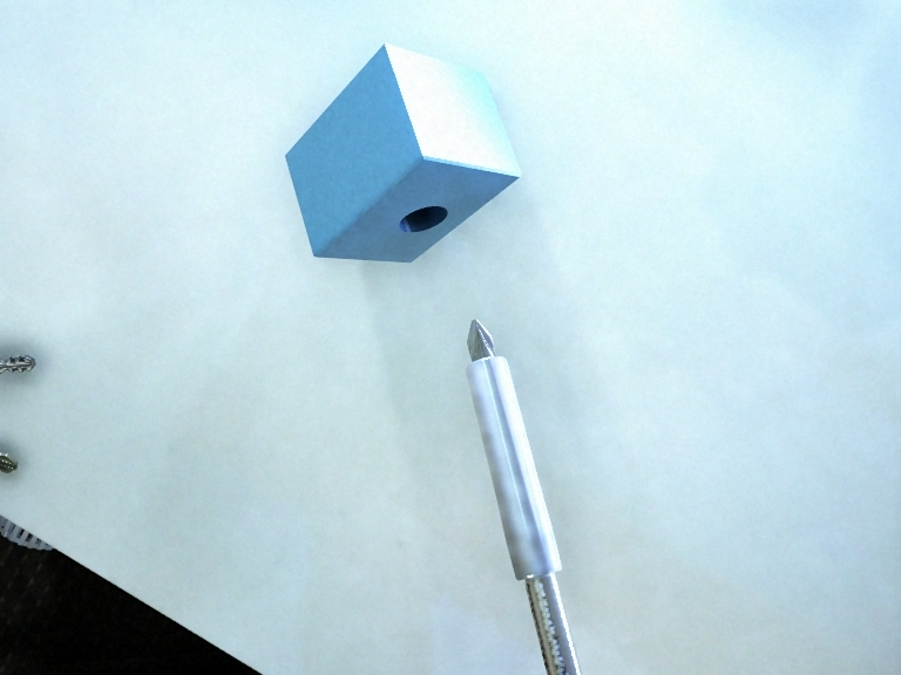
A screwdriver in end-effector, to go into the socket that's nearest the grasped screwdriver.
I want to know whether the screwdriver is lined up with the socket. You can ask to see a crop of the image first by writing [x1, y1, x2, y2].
[310, 180, 600, 470]
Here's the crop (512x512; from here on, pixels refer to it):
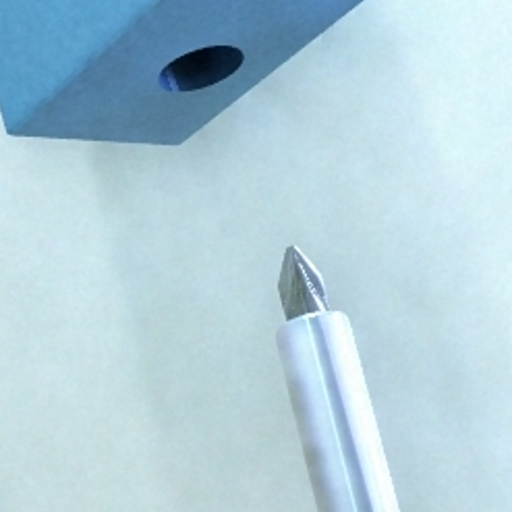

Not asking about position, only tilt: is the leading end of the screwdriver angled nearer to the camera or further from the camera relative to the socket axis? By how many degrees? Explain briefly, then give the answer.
If it were straight, the screwdriver would be seen about 73° from end-on
It's seen about 71° from end-on
Its back end leans 73 - 71 = 2° nearer to the camera, so its leading end points further from the camera
Answer: 2 deg further

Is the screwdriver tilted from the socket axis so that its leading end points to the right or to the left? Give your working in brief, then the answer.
Leading end at (290, 246)
30 mm back along its center line: (345, 462)
If it were straight, that would be at (362, 458)
The difference has a component of 17.3 px to the left
At about 7.82 px/mm, that's 17.3 / 7.82 = 2.2 mm
Its back end leans asin(2.2 / 30) = 4° that way, so its leading end points to the right
Answer: Right

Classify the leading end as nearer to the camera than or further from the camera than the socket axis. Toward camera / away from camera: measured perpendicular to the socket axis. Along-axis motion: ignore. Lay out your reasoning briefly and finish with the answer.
Leading end at (290, 246), socket at (200, 69)
Gap along the axis ≈ 27.5 mm
Pushed straight in, it lands at (230, 68)
Its miss has a component of 8.6 px further from the camera
Scale that way ≈ 3.04 px/mm
Offset = 8.6 / 3.04 = 2.8 mm
Answer: Further

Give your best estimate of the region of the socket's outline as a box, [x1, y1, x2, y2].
[157, 45, 244, 91]

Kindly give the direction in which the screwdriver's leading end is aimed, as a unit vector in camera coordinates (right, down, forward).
[-0.22, -0.92, 0.31]

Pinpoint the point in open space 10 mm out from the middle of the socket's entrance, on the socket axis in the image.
(222, 133)

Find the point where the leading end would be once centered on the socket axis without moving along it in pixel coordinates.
(261, 250)

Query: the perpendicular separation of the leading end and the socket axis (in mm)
4.8
